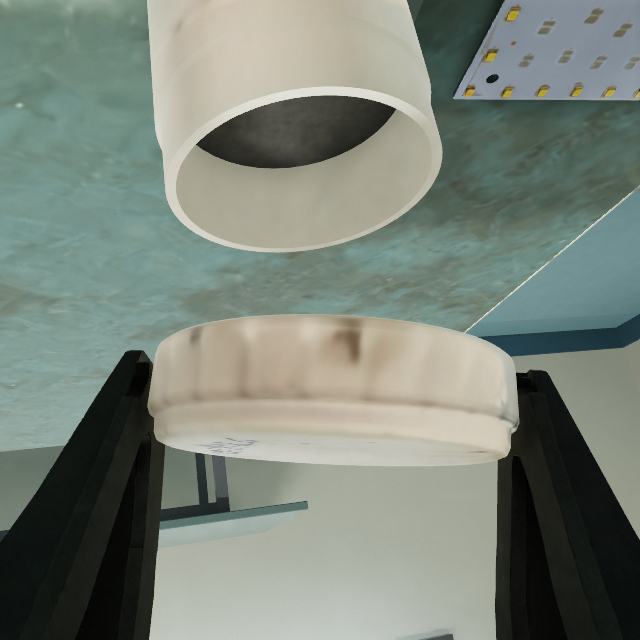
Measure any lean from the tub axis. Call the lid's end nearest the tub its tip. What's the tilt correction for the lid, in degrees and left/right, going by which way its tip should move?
12° left
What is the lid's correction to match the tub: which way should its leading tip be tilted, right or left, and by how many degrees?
Left, 12 degrees
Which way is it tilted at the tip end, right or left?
right
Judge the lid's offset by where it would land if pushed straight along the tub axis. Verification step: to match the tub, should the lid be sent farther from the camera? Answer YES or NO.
NO
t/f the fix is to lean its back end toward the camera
true
